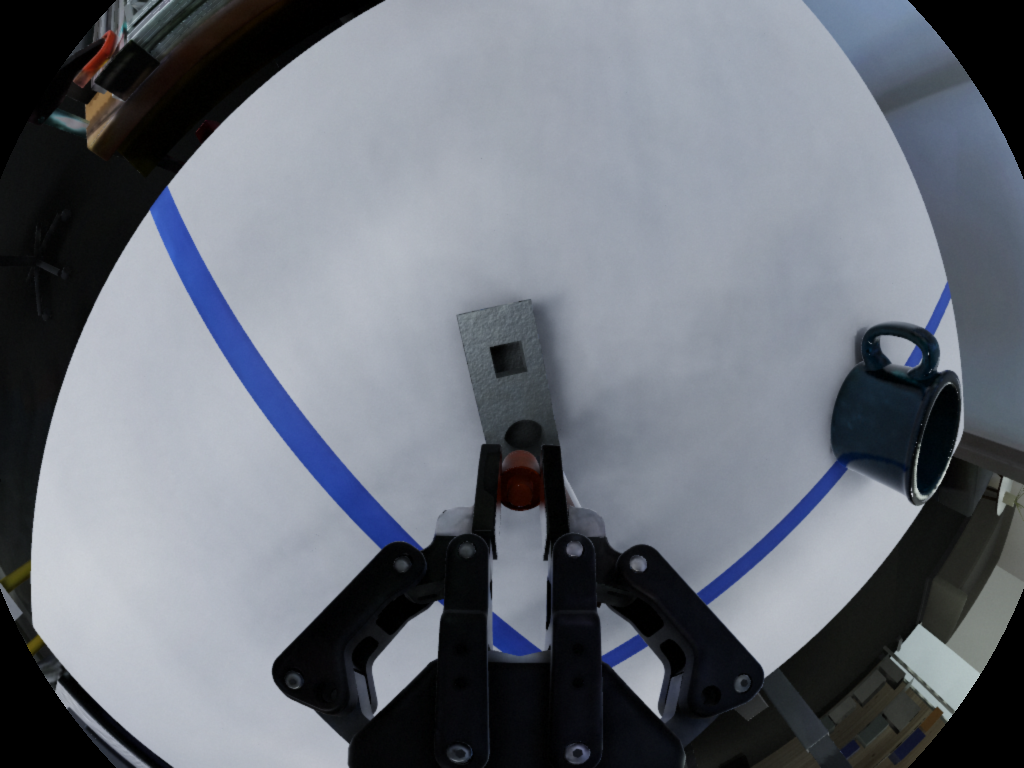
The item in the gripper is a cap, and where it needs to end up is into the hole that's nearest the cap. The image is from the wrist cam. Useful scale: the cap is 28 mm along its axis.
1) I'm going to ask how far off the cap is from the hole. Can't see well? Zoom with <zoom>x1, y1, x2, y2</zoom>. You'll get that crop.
<zoom>460, 390, 580, 510</zoom>
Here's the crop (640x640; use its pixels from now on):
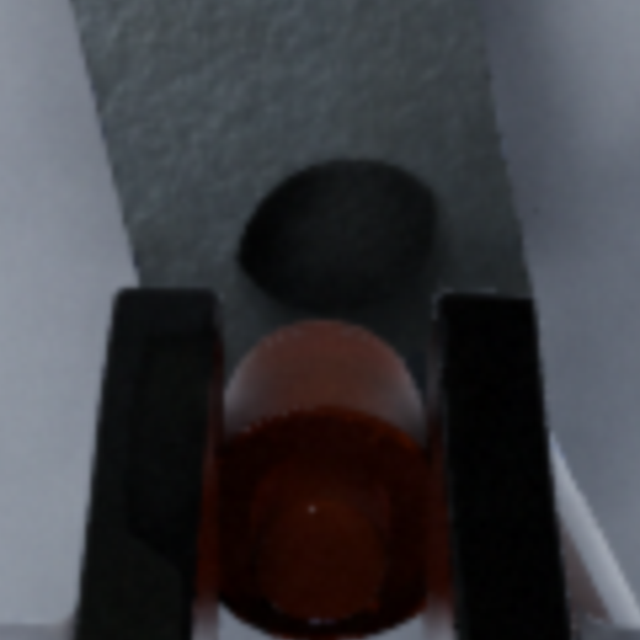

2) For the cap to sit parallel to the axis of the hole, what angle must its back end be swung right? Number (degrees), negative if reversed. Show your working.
Leading end at [321, 407]
20 mm back along its center line: [321, 513]
If it were straight, that would be at [349, 515]
The difference has a component of 26.3 px left
At about 14.42 px/mm, that's 26.3 / 14.42 = 1.8 mm
Its back end leans asin(1.8 / 20) = 5° that way, so its leading end points right
Final answer: 5

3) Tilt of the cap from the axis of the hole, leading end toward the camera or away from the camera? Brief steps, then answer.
If it were straight, the cap would be seen about 23° from end-on
It's seen about 22° from end-on
Its back end leans 23 - 22 = 1° toward the camera, so its leading end points away from the camera
Final answer: Away

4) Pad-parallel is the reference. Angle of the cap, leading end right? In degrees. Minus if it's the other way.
0
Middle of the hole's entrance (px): [352, 269]
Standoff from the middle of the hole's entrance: 26.8 mm
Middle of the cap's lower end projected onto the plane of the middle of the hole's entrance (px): [293, 296]
